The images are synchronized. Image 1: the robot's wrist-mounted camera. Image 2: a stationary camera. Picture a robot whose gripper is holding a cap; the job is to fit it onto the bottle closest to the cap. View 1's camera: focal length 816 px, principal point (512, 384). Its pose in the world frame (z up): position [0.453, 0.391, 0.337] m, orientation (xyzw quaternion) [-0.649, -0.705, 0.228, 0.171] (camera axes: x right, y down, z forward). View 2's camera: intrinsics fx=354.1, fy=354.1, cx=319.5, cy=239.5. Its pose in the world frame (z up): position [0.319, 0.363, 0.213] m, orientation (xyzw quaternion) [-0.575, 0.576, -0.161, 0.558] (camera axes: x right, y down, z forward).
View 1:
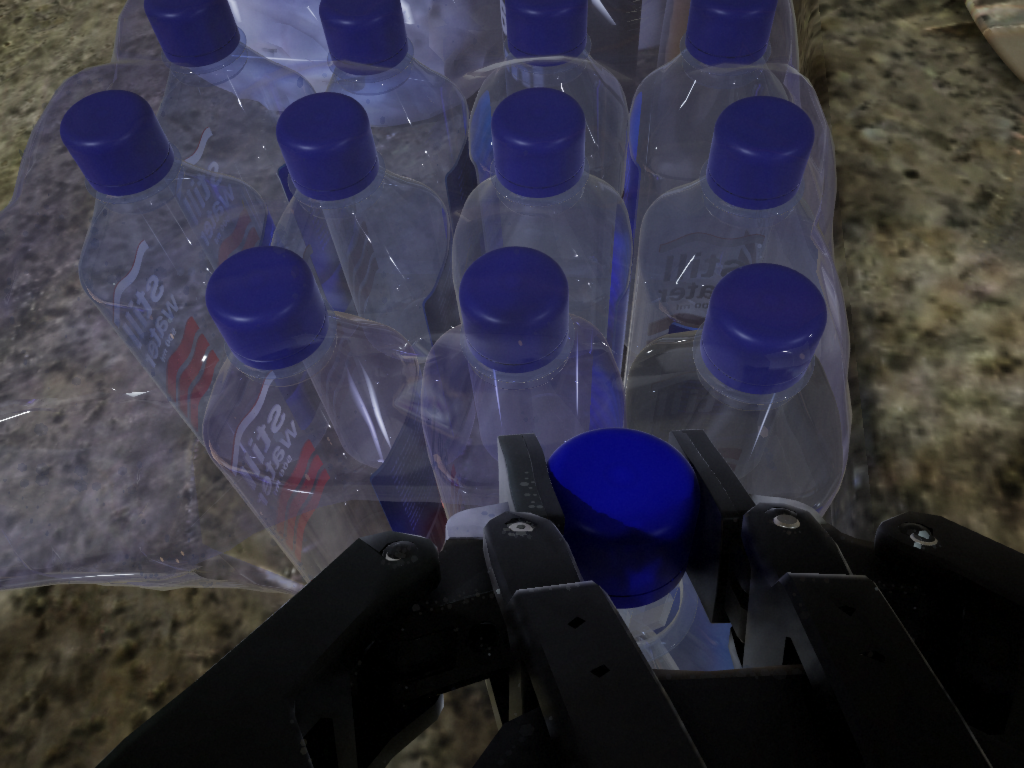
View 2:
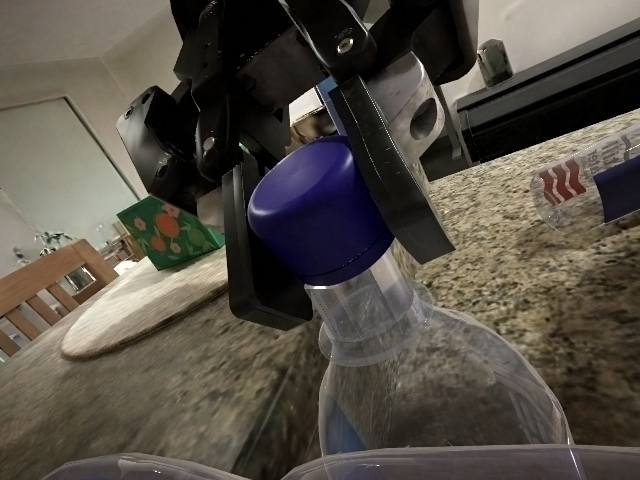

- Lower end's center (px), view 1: (613, 546)
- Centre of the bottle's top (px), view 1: (628, 558)
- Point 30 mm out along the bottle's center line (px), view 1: (639, 494)
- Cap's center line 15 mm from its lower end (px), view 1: (618, 495)
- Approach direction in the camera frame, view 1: [0.05, 0.54, 0.84]
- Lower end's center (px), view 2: (343, 237)
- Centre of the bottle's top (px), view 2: (342, 260)
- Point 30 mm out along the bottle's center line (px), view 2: (283, 151)
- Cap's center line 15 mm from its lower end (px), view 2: (309, 192)
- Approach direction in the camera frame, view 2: [0.46, 0.83, 0.32]
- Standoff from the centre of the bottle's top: 0.0057 m
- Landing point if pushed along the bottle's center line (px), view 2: (354, 256)
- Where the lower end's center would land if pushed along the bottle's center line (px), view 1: (611, 556)
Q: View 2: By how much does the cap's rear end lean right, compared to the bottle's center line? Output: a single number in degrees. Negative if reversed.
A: -8
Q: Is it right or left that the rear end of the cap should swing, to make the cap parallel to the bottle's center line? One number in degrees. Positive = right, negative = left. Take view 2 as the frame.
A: +8
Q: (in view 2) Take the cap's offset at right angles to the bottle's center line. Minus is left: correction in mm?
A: -3.0 mm
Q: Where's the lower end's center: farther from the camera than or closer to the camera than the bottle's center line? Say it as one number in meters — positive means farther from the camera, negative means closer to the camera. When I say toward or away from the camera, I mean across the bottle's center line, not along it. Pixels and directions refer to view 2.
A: -0.0015
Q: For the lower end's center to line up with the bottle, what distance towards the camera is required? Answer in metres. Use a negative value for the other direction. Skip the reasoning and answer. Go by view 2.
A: -0.0015
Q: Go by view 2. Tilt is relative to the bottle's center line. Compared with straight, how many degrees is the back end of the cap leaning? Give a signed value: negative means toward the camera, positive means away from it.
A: -15°
